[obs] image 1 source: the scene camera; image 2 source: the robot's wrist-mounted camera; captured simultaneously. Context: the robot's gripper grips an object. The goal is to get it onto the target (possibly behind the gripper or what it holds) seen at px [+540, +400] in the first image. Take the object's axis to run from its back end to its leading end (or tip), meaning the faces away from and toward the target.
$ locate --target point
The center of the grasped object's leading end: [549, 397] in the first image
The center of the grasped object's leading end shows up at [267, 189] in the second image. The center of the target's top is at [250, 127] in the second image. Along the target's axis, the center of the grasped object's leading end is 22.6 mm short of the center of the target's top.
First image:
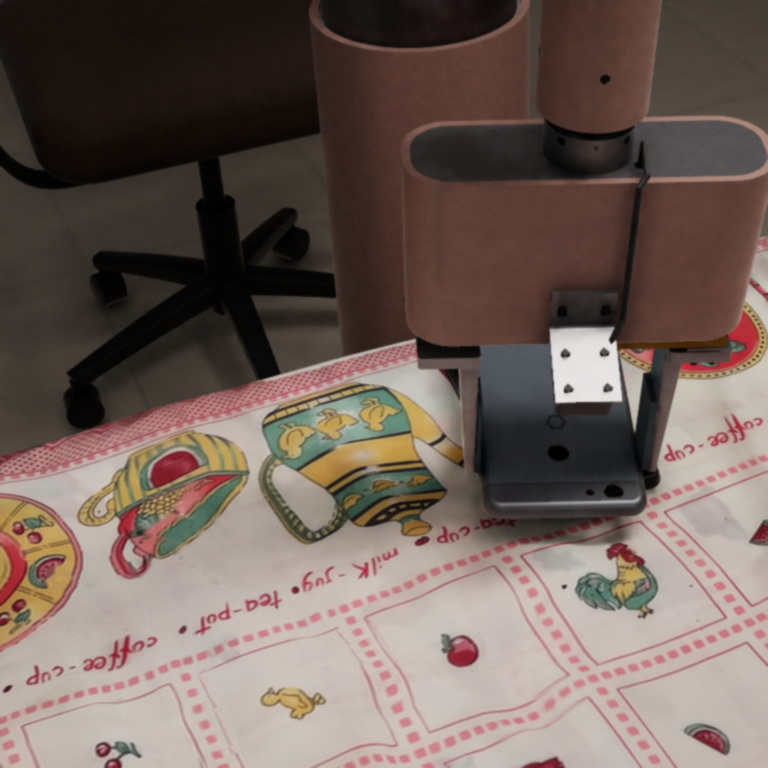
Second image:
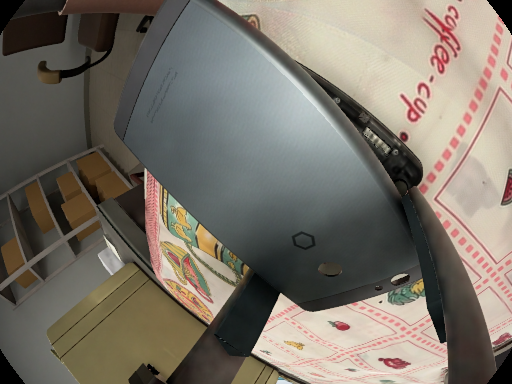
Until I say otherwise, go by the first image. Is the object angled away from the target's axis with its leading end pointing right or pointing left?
Left

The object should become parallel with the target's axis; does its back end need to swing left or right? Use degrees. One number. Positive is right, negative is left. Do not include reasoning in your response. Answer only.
-4

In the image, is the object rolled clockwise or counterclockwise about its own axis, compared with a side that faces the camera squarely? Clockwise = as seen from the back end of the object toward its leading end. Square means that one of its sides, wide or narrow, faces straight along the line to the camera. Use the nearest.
Counterclockwise

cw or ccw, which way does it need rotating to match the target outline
ccw

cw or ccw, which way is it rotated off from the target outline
cw

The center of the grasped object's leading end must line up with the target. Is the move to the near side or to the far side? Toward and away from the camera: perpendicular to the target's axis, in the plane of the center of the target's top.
Far side

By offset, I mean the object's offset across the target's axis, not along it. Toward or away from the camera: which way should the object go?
Away from the camera

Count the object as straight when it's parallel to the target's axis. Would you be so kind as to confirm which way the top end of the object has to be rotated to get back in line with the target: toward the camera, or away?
Away

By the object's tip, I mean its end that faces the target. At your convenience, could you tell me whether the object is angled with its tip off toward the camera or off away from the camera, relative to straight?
Away
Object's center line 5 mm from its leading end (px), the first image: [550, 390]
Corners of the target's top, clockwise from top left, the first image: [431, 335], [555, 308], [664, 474], [521, 508]
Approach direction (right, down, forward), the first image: [0.06, 0.79, 0.62]
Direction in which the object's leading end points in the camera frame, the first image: [0.00, 0.69, 0.73]
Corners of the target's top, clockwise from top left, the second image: [178, 13], [430, 175], [323, 263], [149, 116]
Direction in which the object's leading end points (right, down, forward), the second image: [0.34, -0.52, 0.78]
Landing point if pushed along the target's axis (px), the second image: [288, 168]
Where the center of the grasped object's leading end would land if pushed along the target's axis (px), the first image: [548, 432]

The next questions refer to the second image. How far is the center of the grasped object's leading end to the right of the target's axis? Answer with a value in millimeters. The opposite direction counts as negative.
20.0

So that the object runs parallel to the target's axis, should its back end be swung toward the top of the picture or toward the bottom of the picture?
Up

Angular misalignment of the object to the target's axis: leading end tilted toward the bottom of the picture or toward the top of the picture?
Up
